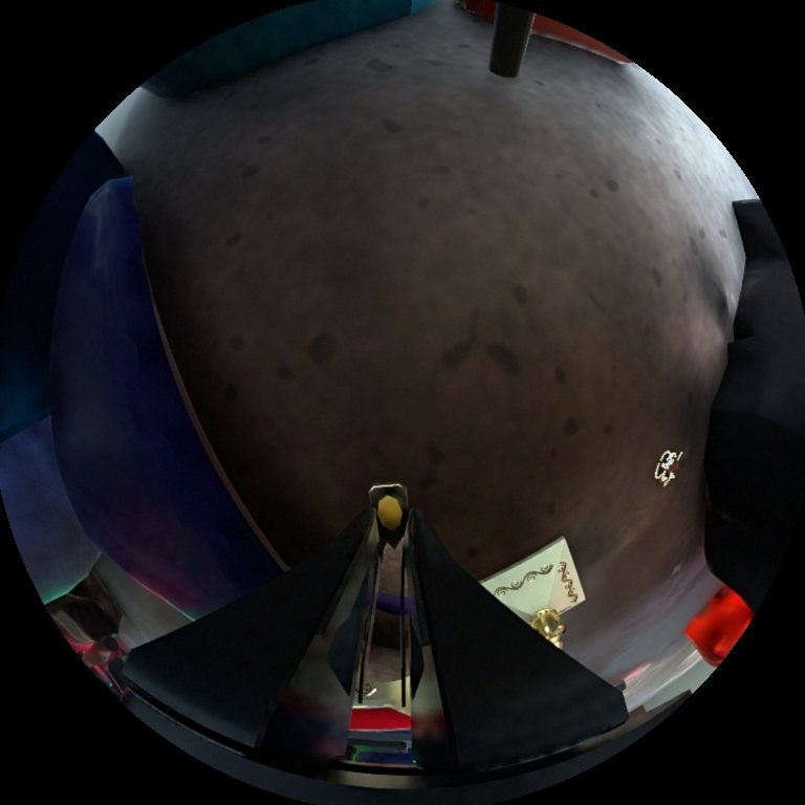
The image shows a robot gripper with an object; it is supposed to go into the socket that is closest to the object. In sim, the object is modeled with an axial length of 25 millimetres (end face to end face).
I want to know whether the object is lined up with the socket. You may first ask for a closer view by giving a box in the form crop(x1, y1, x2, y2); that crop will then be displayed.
crop(280, 440, 480, 640)
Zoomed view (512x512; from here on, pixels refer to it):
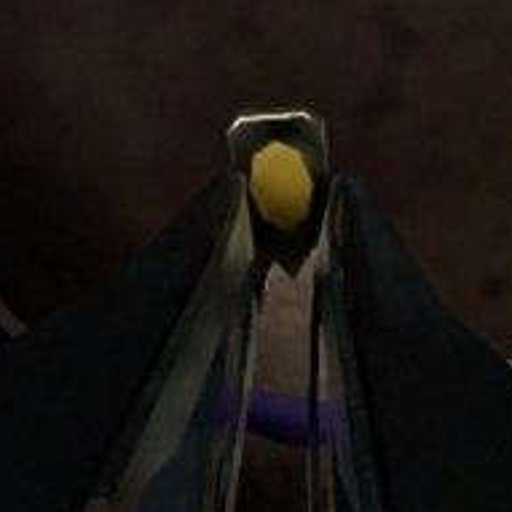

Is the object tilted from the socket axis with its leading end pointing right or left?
Right

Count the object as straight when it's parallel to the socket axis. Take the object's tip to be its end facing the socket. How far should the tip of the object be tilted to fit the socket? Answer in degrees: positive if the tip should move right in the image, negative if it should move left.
-17.2°

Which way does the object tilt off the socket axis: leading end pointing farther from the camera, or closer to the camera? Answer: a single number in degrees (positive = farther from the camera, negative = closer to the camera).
-4.9

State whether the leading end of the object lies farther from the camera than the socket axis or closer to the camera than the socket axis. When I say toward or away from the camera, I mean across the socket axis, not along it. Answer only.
Farther

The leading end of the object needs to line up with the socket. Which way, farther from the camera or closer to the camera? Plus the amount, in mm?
Closer, 6 mm
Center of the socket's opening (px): (292, 420)
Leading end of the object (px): (294, 276)
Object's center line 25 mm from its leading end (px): (273, 110)
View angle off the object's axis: 56.2°
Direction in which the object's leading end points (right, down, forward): [0.09, 0.99, 0.08]
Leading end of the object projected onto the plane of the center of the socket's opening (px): (265, 385)
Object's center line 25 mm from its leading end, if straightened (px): (331, 124)
